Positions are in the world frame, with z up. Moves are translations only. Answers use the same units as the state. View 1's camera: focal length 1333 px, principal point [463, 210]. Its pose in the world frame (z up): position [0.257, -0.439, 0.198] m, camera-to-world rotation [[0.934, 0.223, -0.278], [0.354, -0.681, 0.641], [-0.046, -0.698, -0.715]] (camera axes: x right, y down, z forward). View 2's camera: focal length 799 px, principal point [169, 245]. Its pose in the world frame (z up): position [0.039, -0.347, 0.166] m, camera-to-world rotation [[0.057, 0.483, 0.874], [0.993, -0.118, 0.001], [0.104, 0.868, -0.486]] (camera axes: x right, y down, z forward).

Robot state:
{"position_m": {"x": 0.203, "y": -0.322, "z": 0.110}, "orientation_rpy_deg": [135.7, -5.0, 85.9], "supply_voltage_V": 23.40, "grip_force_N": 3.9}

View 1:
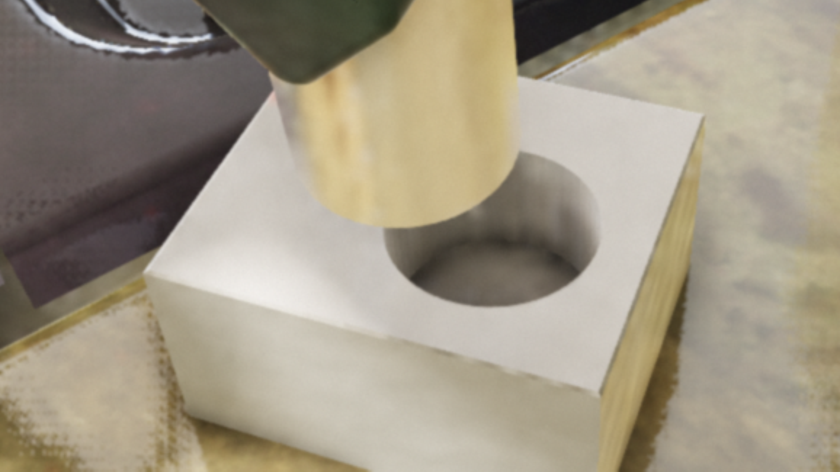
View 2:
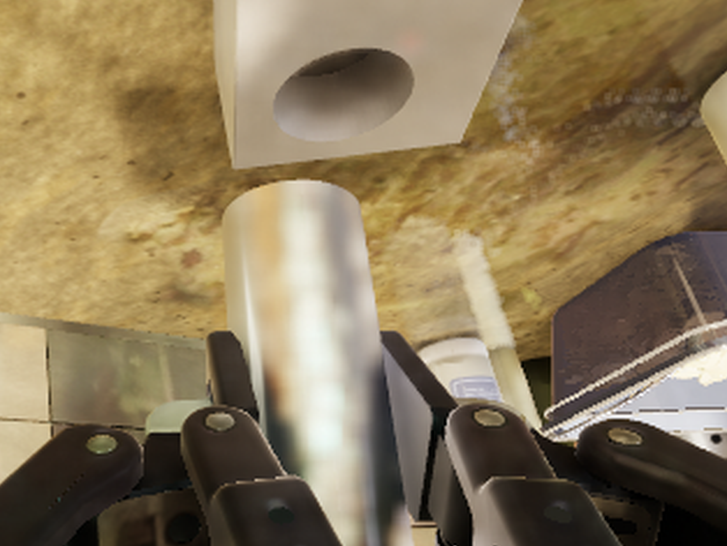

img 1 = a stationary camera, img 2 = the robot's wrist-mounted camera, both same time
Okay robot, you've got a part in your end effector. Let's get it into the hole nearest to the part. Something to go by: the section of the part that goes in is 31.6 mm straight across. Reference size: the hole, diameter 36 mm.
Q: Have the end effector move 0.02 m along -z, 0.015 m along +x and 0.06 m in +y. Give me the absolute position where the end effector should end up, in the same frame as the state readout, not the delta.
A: {"x": 0.218, "y": -0.262, "z": 0.090}
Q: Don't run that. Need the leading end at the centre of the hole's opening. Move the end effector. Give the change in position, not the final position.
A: {"x": 0.004, "y": 0.020, "z": -0.035}
